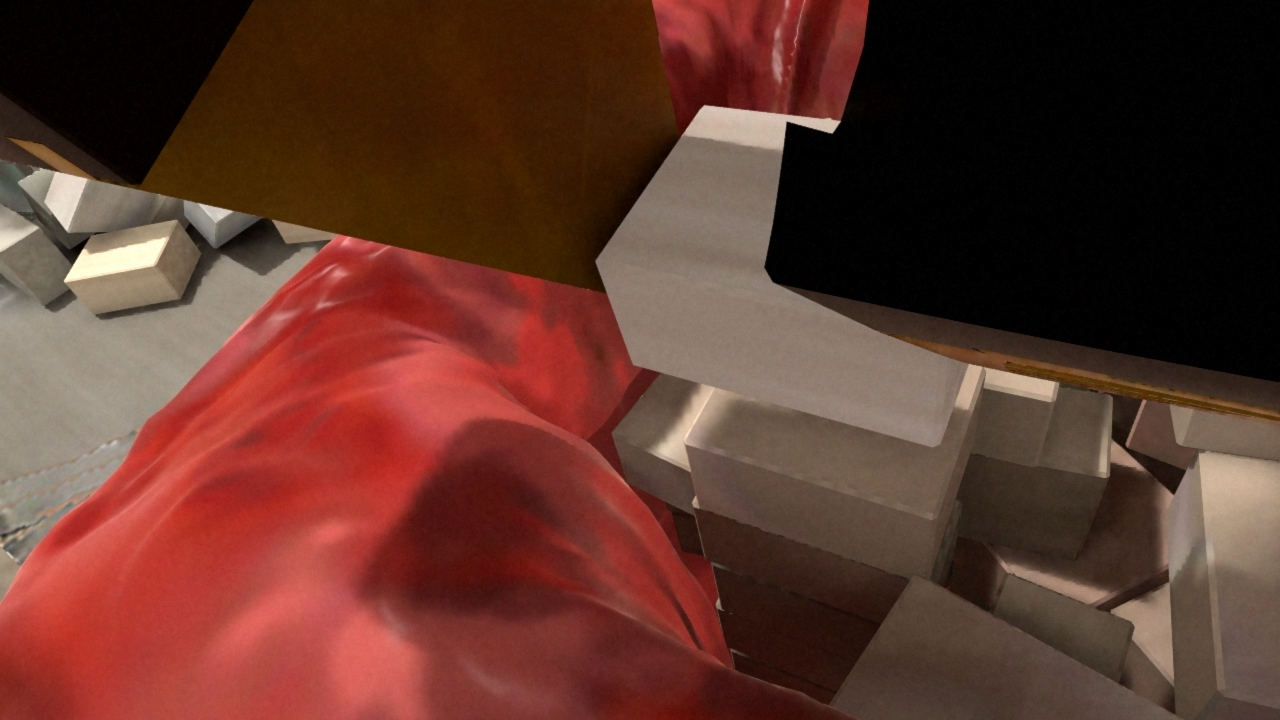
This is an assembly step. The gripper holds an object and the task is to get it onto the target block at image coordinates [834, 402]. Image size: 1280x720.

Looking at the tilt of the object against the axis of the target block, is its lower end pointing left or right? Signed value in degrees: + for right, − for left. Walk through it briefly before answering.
Lower end at (815, 315)
10 mm back along its center line: (809, 253)
If it were straight, that would be at (812, 249)
The difference has a component of 3.7 px left
At about 9.53 px/mm, that's 3.7 / 9.53 = 0.4 mm
Its upper end leans asin(0.4 / 10) = 2° that way, so its lower end points right
Final answer: 2
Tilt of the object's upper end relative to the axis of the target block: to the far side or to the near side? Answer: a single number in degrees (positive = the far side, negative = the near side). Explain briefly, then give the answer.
Lower end at (815, 315)
10 mm back along its center line: (809, 253)
If it were straight, that would be at (812, 249)
The difference has a component of 3.9 px to the near side
At about 6.14 px/mm, that's 3.9 / 6.14 = 0.6 mm
Its upper end leans asin(0.6 / 10) = 3° that way, so its lower end points to the far side
Final answer: -3
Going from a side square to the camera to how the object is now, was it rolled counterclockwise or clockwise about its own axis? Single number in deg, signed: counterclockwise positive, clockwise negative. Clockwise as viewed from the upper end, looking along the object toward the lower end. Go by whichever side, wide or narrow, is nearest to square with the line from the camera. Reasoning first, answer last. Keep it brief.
Across its lower end, its midline runs from (679, 285) to (974, 351)
Square to the camera, that would run from (664, 331) to (977, 298)
So it's rolled about 24° clockwise
Final answer: -24
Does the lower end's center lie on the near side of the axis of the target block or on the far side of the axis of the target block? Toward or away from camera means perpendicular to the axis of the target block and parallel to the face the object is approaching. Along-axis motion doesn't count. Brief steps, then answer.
Lower end at (815, 315), target block at (834, 402)
Gap along the axis ≈ 24.7 mm
Pushed straight on, it lands at (820, 444)
Its miss has a component of 41.5 px to the near side
Scale that way ≈ 5.68 px/mm
Offset = 41.5 / 5.68 = 7.3 mm
Final answer: Near side
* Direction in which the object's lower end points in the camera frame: [0.22, 0.62, 0.75]
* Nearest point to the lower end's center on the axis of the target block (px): (832, 272)
